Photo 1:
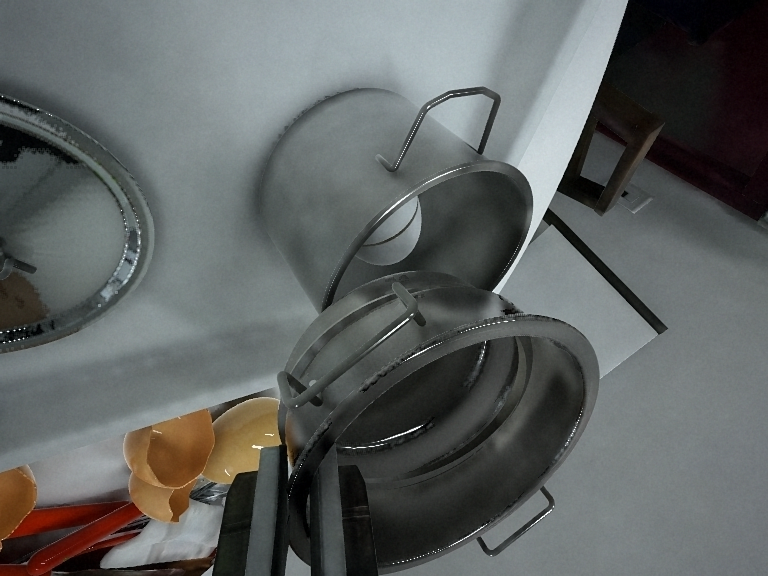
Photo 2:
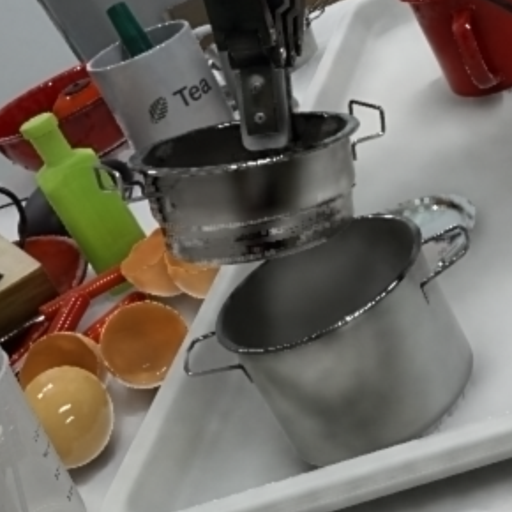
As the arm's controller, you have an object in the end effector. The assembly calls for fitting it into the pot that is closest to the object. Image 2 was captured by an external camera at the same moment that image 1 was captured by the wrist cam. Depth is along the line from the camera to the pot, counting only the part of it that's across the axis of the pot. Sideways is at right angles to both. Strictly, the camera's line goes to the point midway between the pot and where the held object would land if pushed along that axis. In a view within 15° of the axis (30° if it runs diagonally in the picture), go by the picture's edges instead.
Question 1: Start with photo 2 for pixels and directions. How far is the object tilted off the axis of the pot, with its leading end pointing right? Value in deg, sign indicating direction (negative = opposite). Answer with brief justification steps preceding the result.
Leading end at (263, 235)
30 mm back along its center line: (251, 171)
If it were straight, that would be at (231, 179)
The difference has a component of 21.1 px right
At about 2.35 px/mm, that's 21.1 / 2.35 = 9.0 mm
Its back end leans asin(9.0 / 30) = 17° that way, so its leading end points left
=> -17
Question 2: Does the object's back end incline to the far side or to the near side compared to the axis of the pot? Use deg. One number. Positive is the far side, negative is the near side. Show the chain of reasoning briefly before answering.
If it were straight, the object would be seen about 68° from end-on
It's seen about 74° from end-on
Its back end leans 74 - 68 = 6° to the far side, so its leading end points to the near side
=> +6
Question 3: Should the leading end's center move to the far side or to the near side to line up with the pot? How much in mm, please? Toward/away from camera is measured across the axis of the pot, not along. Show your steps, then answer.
Photo 2: leading end at (263, 235), pot at (318, 278)
Photo 1: leading end at (392, 366), pot at (436, 277)
Let g be the gap along the axis, d the offset away from photo 2's camera, and s the offset to the right in photo 2
s ≈ -11.7 mm
In photo 2 it looks 28.6 mm out along the axis: 0.91 g + 0.42 d + 0.01 s = 28.6
In photo 1 it looks -33.8 mm across the axis (right is positive): -0.91 d + 0.41 s = -33.8
Solving: g = 16.8 mm, d = 31.9 mm
=> Near side, 31.9 mm
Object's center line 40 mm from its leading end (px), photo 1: (447, 454)
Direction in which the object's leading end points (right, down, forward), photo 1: [-0.39, -0.49, 0.78]
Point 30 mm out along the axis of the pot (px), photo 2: (287, 221)
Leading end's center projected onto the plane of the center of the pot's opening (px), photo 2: (279, 265)
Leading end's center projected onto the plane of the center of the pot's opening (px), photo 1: (369, 333)
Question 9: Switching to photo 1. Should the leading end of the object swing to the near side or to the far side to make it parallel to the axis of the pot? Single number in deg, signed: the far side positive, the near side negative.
-18
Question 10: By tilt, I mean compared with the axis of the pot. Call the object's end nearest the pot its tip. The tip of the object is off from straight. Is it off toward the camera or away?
away
